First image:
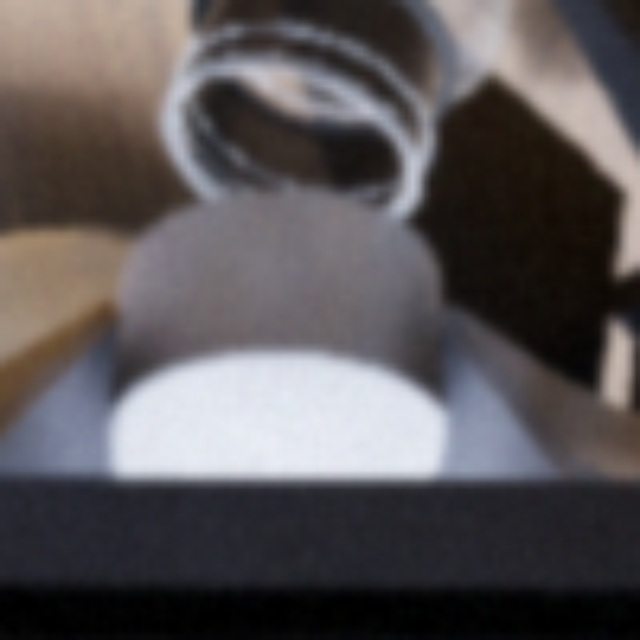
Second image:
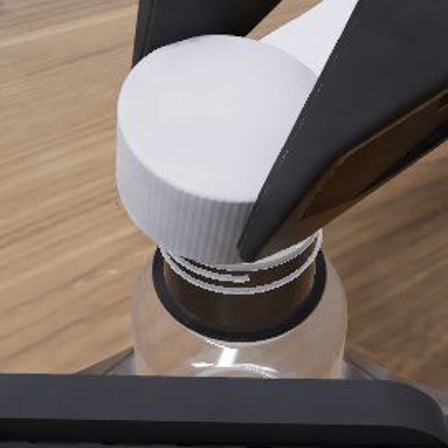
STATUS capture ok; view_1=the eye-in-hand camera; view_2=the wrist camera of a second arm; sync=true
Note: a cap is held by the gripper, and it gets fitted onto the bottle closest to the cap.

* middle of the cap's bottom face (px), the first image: (287, 282)
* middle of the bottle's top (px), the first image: (287, 159)
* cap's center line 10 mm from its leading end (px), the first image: (286, 370)
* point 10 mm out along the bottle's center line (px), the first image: (264, 233)
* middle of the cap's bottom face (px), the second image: (218, 177)
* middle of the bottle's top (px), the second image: (239, 200)
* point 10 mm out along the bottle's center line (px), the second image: (239, 160)
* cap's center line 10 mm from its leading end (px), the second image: (224, 141)
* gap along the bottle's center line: 0.011 m
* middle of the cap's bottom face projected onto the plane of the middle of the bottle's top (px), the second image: (218, 223)
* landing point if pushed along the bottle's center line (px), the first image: (311, 199)
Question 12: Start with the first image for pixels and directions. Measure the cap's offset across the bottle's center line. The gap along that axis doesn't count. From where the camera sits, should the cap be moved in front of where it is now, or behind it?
in front
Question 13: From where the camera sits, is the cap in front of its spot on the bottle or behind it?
behind
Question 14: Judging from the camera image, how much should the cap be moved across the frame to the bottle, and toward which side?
4 mm toward the left
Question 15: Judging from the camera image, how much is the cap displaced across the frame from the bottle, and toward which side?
4 mm toward the right
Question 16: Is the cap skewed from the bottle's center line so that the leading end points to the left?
yes
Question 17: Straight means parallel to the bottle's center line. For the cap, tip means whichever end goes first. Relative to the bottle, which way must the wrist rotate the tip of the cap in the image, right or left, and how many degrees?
Right, 15 degrees
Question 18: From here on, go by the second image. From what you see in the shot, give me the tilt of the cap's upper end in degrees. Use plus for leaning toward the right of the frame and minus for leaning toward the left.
7°
